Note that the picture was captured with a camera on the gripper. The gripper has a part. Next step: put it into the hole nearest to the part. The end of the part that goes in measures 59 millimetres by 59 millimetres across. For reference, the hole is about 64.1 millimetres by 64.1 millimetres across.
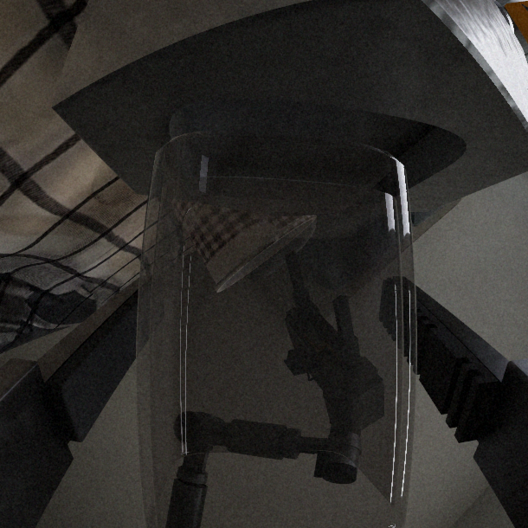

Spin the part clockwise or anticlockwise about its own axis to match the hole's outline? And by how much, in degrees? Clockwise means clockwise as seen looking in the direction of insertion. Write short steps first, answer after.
Across its leading end, its midline runs from [169, 179] to [371, 191]
Matched to the hole, that would run from [169, 180] to [372, 190]
So it's rolled about 1° clockwise
So: anticlockwise, 1°
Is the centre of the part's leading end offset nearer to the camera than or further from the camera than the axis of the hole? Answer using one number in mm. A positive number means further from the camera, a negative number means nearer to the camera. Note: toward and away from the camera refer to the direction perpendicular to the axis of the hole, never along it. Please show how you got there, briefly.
Leading end at [273, 182], hole at [307, 168]
Gap along the axis ≈ 1.9 mm
Pushed straight in, it lands at [274, 176]
Its miss has a component of 8.8 px further from the camera
Scale that way ≈ 1.26 px/mm
Offset = 8.8 / 1.26 = 7.0 mm
So: 7.0
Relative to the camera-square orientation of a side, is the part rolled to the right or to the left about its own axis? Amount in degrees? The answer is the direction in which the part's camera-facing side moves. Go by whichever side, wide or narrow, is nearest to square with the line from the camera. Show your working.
Across its leading end, its midline runs from [169, 179] to [371, 191]
Square to the camera, that would run from [171, 183] to [375, 187]
So it's rolled about 7° to the right
So: right, 7°
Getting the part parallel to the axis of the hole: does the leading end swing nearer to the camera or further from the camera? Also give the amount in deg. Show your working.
If it were straight, the part would be seen about 72° from end-on
It's seen about 69° from end-on
Its back end leans 72 - 69 = 3° nearer to the camera, so its leading end points further from the camera
So: nearer, 3°
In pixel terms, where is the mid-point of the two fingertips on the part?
[272, 297]
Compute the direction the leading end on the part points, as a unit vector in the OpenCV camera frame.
[0.01, -1.00, 0.08]
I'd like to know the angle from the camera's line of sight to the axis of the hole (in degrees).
70°
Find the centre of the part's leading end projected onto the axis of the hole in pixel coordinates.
[307, 175]
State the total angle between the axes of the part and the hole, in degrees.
4°
